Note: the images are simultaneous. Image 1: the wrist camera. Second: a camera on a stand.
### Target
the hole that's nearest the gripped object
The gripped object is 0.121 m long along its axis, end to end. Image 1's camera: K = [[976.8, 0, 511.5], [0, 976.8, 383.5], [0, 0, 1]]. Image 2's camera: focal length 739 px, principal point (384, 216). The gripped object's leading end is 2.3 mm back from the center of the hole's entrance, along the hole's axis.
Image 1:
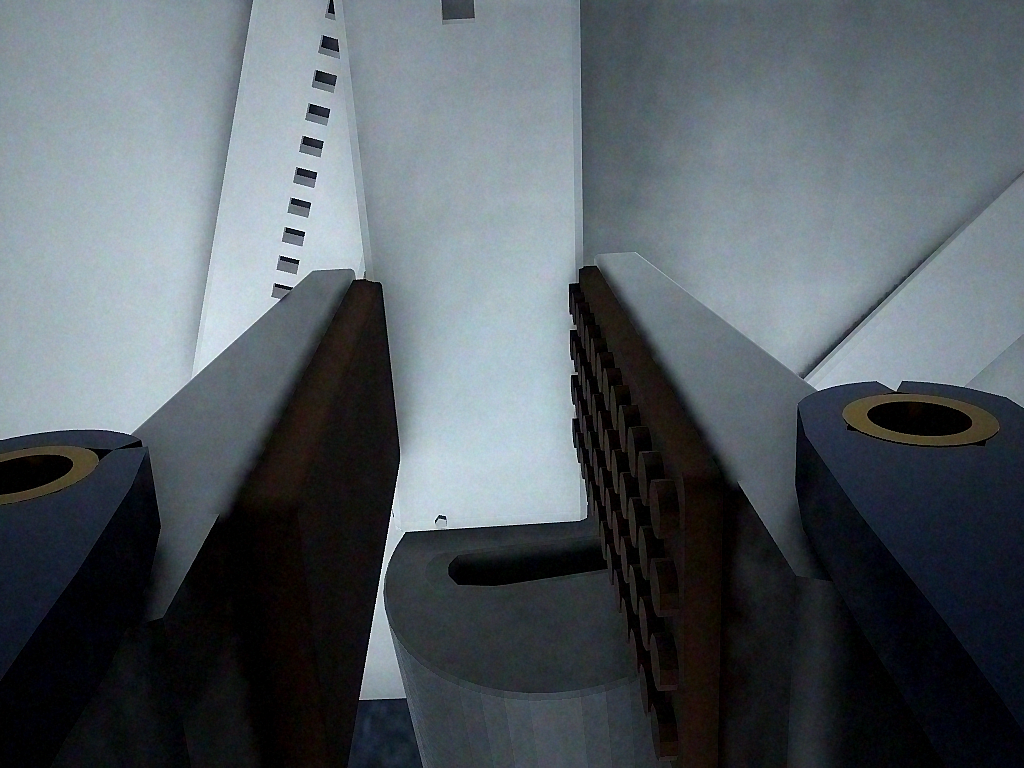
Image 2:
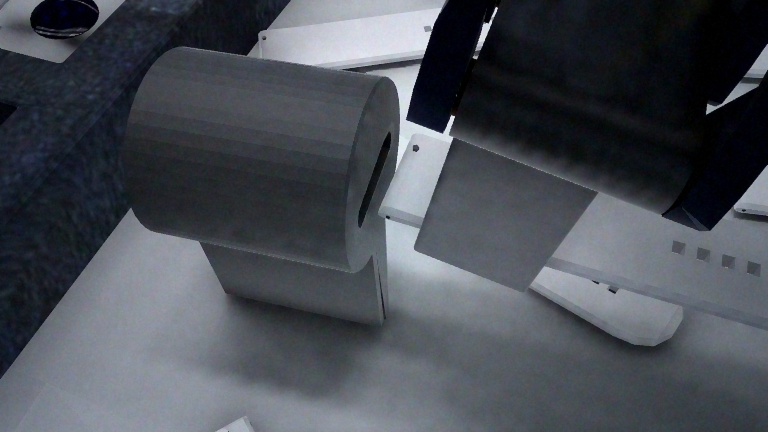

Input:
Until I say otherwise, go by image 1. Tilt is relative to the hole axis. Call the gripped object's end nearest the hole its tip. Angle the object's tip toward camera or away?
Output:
away
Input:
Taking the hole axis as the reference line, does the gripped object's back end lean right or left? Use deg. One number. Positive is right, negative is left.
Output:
4.0
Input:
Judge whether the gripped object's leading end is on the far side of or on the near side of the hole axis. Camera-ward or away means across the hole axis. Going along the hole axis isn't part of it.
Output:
Far side
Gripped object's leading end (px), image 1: (491, 522)
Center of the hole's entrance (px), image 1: (550, 561)
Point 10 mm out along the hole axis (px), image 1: (542, 489)
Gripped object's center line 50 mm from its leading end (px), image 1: (461, 66)
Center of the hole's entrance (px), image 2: (375, 176)
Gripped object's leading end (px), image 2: (396, 172)
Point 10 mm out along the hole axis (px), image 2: (426, 185)
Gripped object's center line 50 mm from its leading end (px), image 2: (649, 244)
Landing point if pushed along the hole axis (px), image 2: (385, 170)
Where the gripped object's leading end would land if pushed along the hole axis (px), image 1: (493, 537)
